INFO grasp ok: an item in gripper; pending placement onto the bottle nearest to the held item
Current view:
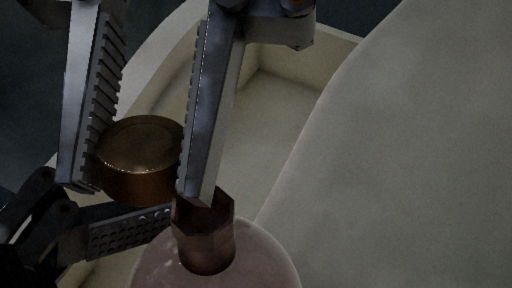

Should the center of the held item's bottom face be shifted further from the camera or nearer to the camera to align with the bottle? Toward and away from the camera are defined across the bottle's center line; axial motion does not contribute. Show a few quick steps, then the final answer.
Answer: Bottom at [146, 176], bottle at [202, 210]
Gap along the axis ≈ 25.4 mm
Pushed straight on, it lands at [155, 222]
Its miss has a component of 4.2 px nearer to the camera
Scale that way ≈ 2.3 px/mm
Offset = 4.2 / 2.3 = 1.8 mm
Final answer: Further

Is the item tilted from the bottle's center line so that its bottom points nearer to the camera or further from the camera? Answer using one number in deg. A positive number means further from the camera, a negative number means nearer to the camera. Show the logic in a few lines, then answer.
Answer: If it were straight, the item would be seen about 40° from end-on
It's seen about 49° from end-on
Its rear end leans 49 - 40 = 9° further from the camera, so its bottom points nearer to the camera
Final answer: -9
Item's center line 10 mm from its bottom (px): [143, 152]
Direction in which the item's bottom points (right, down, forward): [-0.02, 0.78, 0.62]
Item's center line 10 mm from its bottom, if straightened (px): [142, 156]
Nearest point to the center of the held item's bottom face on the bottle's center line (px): [197, 164]
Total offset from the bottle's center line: 16.9 mm
